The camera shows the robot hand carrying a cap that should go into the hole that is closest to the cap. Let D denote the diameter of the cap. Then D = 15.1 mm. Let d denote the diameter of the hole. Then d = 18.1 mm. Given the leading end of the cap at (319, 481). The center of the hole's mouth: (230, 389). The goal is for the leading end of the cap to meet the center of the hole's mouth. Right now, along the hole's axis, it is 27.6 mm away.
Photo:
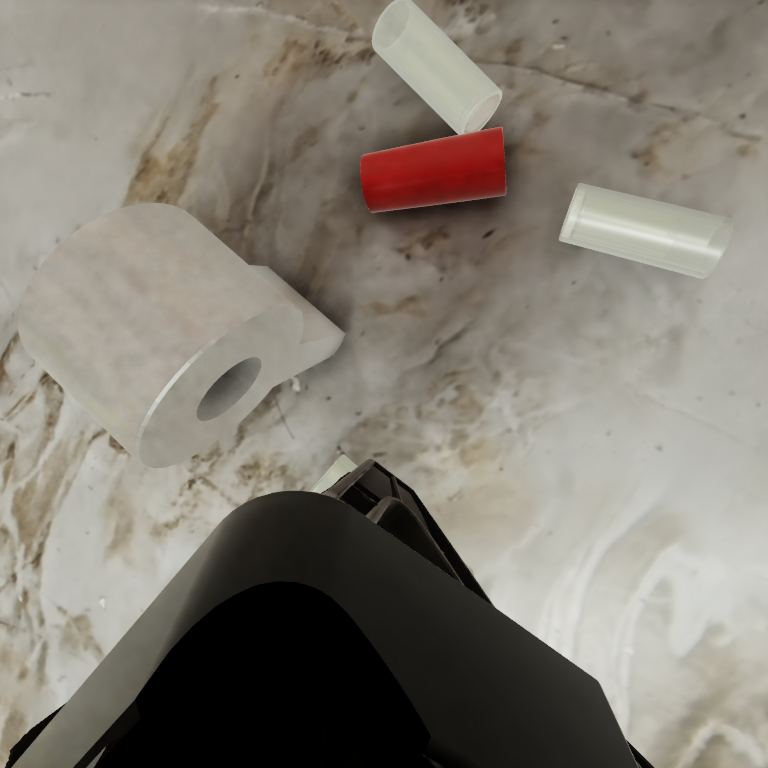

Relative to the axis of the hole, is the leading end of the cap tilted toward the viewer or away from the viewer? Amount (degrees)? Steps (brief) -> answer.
If it were straight, the cap would be seen about 84° from end-on
It's seen about 91° from end-on
Its tail end leans 91 - 84 = 7° away from the viewer, so its leading end points toward the viewer
=> 7° toward
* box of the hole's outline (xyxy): [196, 357, 261, 420]
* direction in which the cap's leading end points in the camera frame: [-0.75, -0.66, 0.01]
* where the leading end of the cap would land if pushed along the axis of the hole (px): (225, 394)
